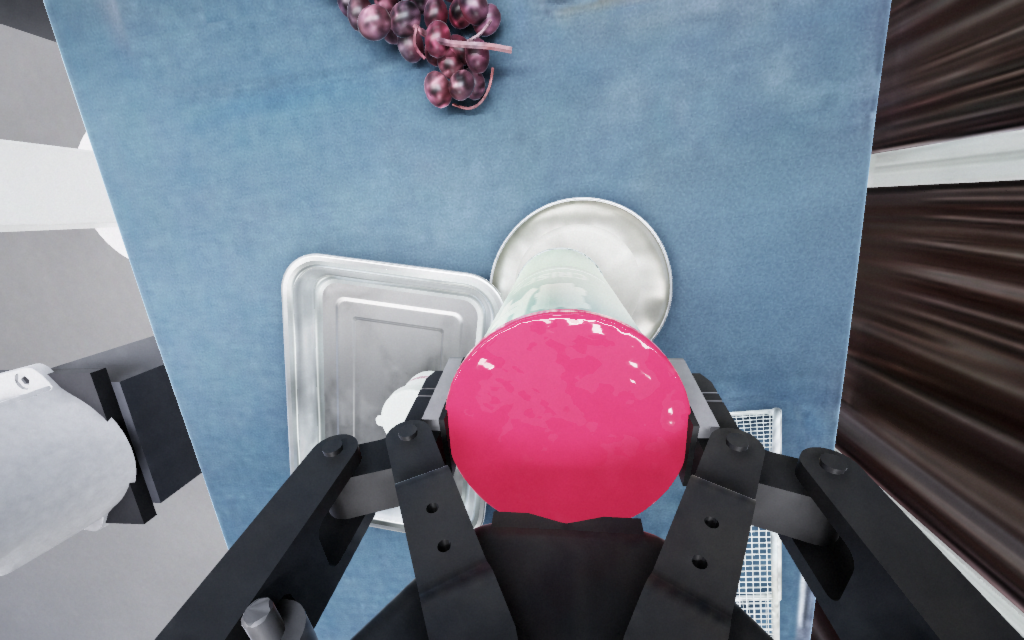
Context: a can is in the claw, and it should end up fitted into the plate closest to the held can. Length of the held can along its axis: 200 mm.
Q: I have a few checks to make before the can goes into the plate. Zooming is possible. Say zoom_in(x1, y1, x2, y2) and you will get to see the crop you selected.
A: zoom_in(330, 80, 740, 490)
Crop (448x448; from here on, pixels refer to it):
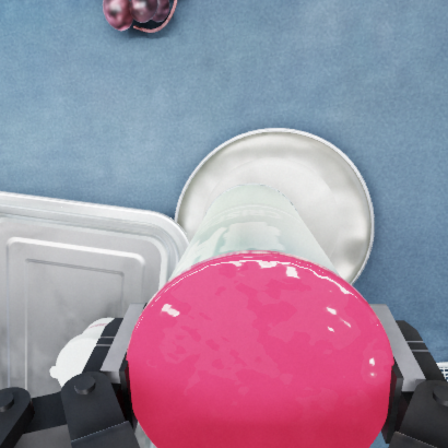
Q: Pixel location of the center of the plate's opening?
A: [272, 231]
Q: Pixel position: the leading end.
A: [251, 232]
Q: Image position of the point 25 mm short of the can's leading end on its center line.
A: [251, 240]
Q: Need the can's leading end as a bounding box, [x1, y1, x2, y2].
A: [201, 182, 301, 280]
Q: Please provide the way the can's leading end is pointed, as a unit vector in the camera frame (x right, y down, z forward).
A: [0.11, -0.26, 0.96]
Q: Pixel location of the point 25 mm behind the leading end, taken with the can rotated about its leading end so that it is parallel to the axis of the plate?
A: [251, 240]
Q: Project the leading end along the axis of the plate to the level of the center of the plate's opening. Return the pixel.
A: [251, 232]
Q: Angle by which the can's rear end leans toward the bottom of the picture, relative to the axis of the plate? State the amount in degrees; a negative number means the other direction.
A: 0
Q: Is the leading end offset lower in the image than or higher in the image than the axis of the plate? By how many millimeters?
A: 0.7 mm lower
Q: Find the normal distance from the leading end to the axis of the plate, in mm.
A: 14.4
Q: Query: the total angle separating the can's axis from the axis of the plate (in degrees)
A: 0
